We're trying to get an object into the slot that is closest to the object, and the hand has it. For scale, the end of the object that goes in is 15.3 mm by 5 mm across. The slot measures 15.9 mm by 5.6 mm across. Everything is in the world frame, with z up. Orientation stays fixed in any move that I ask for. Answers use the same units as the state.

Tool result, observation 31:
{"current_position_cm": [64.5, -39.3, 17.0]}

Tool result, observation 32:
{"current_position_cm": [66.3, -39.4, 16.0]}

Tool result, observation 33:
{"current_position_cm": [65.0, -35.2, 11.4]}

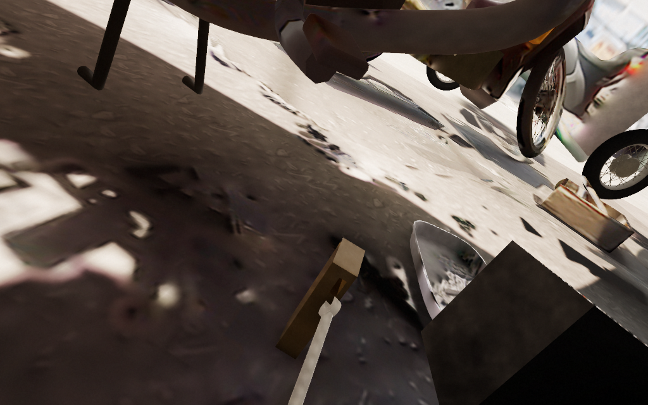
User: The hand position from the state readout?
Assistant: [65.0, -35.2, 11.4]

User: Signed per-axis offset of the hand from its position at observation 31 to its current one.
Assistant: [0.5, 4.1, -5.6]
